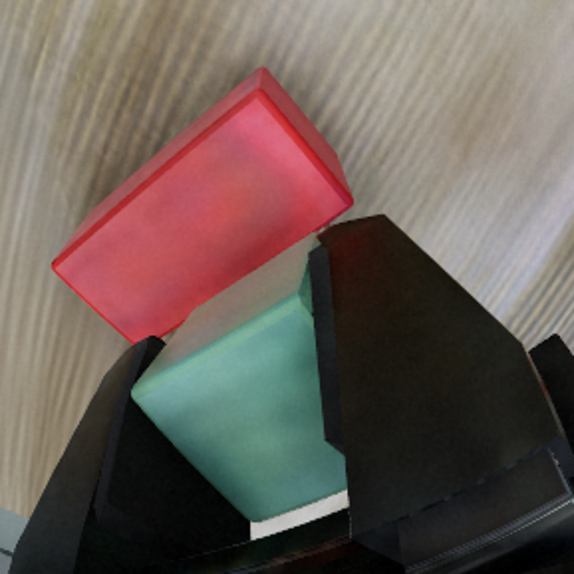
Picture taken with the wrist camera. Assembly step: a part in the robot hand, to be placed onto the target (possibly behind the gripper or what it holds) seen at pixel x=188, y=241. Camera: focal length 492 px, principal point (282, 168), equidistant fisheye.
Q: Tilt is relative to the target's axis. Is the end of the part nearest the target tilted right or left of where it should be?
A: right
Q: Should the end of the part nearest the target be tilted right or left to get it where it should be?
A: left
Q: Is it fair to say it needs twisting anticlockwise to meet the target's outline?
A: Yes
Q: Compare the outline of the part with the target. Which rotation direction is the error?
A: Clockwise
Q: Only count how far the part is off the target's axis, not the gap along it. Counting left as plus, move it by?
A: 22.7 mm
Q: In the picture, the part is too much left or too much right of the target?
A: Too much right
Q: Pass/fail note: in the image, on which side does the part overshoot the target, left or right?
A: Right
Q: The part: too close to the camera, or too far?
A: Too far
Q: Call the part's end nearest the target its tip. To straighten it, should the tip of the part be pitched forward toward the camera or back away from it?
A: The tip should be pitched forward toward the camera.
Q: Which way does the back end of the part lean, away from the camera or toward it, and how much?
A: Toward the camera, 11.1 degrees.
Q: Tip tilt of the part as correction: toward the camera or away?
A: As correction, the tip should be tilted 11.1° toward the camera.
